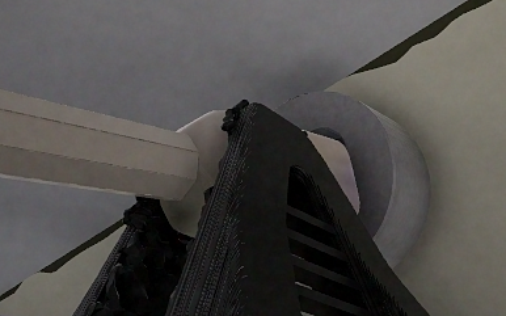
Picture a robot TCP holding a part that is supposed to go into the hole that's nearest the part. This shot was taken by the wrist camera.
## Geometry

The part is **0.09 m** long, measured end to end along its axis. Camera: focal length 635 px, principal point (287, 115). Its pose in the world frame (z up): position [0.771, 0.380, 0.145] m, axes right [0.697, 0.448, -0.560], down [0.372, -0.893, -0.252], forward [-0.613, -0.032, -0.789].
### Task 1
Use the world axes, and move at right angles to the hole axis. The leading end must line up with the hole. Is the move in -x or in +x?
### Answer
-x

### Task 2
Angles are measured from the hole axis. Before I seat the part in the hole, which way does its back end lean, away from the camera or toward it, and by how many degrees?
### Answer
Away from the camera, by 5 degrees.

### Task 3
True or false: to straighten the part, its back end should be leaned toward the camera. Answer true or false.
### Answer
true

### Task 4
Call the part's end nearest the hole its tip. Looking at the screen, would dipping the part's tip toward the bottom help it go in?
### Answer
Yes

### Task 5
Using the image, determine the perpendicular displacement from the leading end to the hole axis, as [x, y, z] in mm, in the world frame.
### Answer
[-6.7, 0.7, 0.0]

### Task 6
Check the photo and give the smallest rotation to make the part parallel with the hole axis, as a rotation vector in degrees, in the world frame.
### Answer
[-5, 5, 0]

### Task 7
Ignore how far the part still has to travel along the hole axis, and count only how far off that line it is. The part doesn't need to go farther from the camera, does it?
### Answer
Yes, it does.

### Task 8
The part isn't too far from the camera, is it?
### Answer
No, it isn't.

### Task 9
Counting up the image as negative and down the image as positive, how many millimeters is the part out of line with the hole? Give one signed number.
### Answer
+2.0 mm

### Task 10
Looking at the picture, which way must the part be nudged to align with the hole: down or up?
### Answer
Up

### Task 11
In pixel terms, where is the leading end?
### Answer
(322, 194)

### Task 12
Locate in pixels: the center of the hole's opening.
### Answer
(308, 180)

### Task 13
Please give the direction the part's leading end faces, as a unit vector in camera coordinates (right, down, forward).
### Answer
[0.65, 0.21, 0.73]

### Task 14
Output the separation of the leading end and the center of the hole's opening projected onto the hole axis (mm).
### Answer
2.5

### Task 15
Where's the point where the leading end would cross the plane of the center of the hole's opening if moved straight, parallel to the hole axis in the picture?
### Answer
(327, 196)

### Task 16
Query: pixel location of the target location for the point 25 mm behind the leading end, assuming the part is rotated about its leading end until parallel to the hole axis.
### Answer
(255, 174)
